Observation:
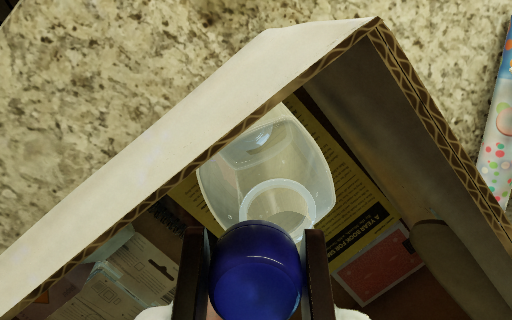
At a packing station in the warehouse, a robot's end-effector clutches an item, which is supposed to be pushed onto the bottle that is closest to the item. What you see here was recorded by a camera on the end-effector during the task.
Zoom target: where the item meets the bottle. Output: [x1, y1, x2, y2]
[160, 110, 370, 320]
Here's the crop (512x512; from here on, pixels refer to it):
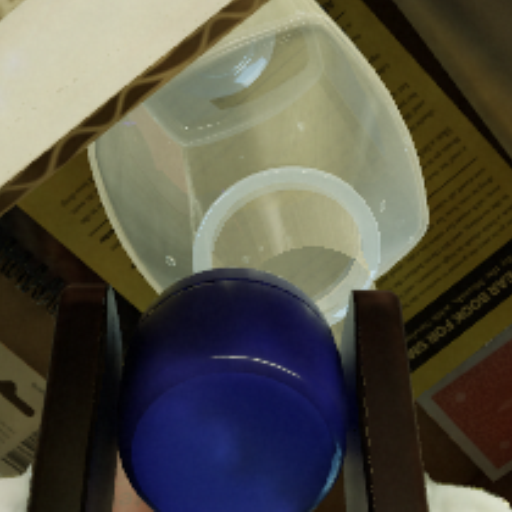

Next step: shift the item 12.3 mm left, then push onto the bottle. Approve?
Not yet. That move goes the wrong way. Tilt the item's rear end 6.3° right, pivoting on its leading end. Shift the item 12.3 mm right. Then guide it straight on.

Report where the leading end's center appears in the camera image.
[233, 353]

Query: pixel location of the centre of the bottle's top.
[306, 313]

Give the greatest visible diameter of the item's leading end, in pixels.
203

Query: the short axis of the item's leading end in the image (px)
171

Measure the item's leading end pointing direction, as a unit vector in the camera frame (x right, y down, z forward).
[0.01, -0.35, 0.94]

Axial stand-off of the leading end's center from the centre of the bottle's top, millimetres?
5.9 mm

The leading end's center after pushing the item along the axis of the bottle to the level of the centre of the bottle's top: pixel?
[229, 330]
